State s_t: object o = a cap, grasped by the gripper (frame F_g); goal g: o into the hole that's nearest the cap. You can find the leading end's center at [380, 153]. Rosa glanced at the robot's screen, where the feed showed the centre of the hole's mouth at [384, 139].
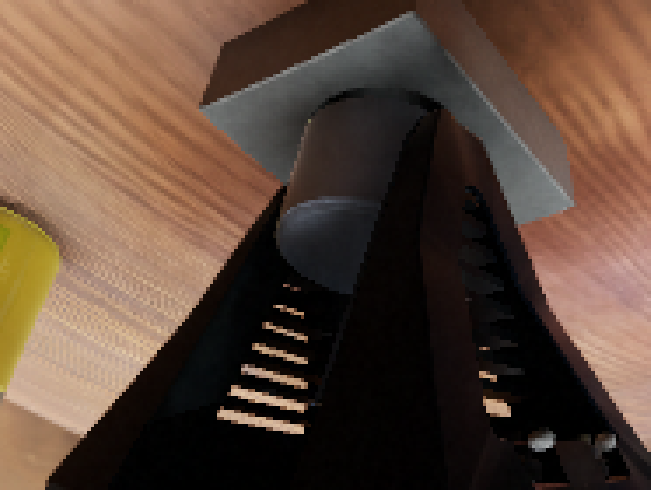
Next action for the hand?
Swing the cap's rear end 3.9° to the right and 3.7° further from the camera, pivoting on its leading end. Move the cap 0.6 mm to the right and 2.0 mm further from the camera. Then push it straight in.
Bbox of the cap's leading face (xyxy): [303, 96, 459, 201]
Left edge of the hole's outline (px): [307, 131]
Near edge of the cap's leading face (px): [385, 97]
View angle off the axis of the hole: 50.1°
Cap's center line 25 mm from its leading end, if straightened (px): [370, 257]
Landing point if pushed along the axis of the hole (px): [382, 133]
